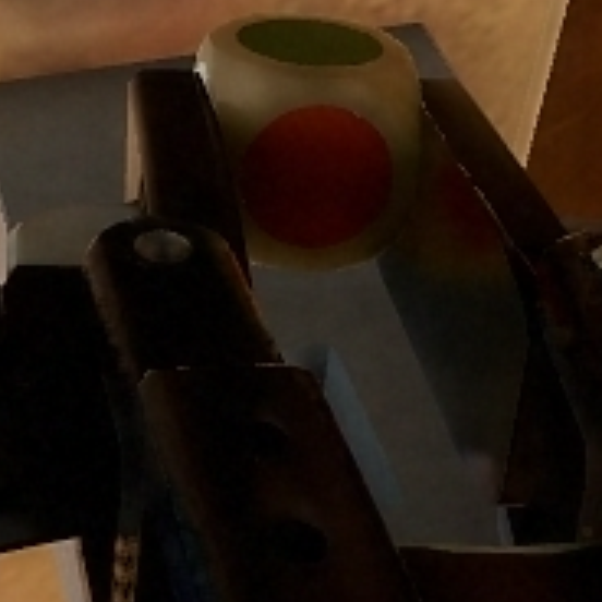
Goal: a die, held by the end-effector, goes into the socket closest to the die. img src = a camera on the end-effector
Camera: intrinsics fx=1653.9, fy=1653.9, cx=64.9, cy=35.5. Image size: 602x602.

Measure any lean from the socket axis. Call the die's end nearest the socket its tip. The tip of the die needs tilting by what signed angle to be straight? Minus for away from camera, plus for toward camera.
-19°
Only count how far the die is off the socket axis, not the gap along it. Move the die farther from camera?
No
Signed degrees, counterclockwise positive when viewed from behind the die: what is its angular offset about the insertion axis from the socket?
-11
